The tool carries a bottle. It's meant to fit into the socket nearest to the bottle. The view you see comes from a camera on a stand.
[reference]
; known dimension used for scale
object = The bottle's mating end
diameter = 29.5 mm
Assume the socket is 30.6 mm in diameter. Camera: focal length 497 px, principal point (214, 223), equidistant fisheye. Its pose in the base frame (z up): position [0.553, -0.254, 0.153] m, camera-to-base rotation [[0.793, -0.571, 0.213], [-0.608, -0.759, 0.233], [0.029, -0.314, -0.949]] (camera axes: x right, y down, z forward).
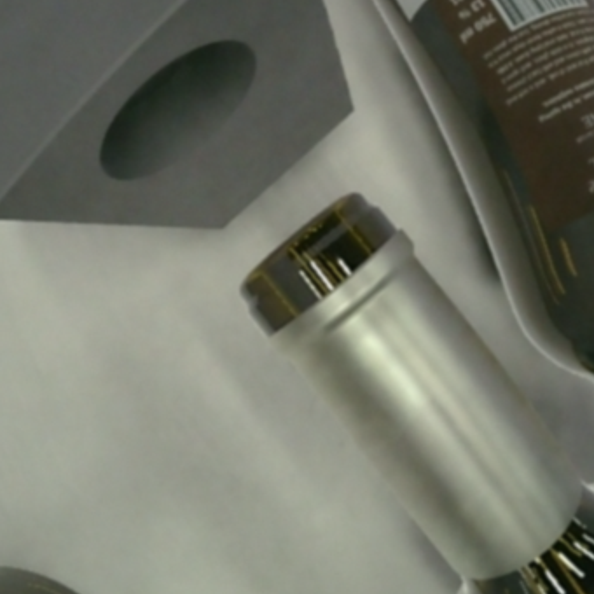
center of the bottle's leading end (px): (296, 239)
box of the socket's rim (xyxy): [100, 40, 256, 180]
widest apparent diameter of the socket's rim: 192 px
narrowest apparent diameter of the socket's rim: 84 px
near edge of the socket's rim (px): (148, 78)
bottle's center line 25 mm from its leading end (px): (388, 353)
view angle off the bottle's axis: 85 deg
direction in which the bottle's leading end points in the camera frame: [-0.61, -0.76, 0.21]
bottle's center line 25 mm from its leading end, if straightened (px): (388, 353)
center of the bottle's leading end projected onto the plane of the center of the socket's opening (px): (206, 132)
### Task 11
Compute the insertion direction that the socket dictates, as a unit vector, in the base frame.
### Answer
[0.00, 1.00, 0.00]
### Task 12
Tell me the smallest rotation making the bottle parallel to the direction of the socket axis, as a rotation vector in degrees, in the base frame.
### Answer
[-1, 0, 0]
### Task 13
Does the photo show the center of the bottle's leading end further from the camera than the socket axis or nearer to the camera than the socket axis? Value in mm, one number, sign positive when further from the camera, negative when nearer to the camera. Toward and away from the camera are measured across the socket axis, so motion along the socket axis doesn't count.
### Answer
12.1
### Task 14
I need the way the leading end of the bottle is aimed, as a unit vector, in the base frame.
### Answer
[0.00, 1.00, 0.02]
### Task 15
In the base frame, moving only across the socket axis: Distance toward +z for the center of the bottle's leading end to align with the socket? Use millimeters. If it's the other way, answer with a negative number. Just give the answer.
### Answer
11.1
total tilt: 1 deg
